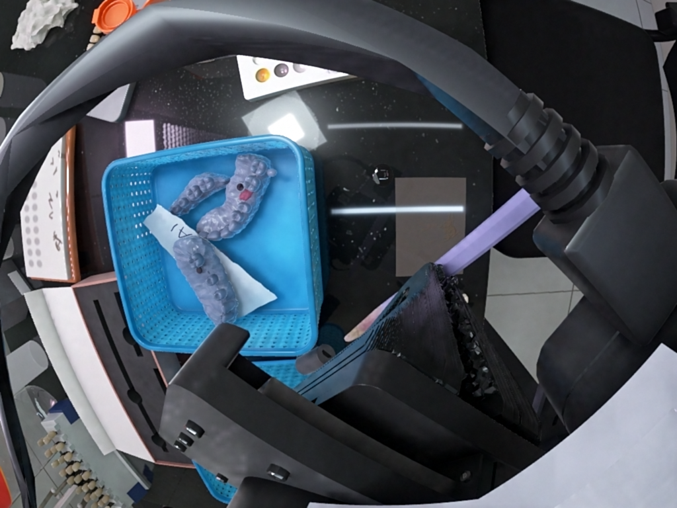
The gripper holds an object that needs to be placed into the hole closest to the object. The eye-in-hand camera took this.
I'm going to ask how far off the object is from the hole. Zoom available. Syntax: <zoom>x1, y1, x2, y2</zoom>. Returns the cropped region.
<zoom>310, 300, 410, 400</zoom>
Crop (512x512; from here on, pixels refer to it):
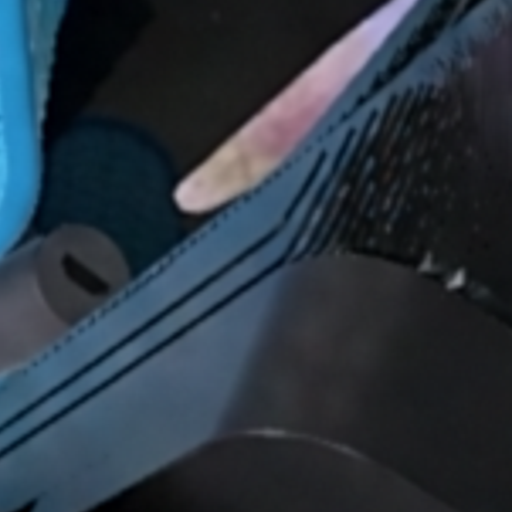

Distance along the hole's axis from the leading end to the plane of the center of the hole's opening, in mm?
22.8 mm

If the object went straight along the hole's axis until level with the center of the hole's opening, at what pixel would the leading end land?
[80, 260]

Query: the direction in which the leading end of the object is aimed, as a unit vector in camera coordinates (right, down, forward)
[-0.44, 0.51, 0.74]

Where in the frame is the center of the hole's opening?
[84, 277]

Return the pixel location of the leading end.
[183, 205]

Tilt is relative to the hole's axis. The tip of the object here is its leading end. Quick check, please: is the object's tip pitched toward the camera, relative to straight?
No

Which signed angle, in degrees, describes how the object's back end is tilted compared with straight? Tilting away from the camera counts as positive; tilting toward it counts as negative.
-7°

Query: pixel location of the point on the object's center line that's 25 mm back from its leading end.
[291, 130]
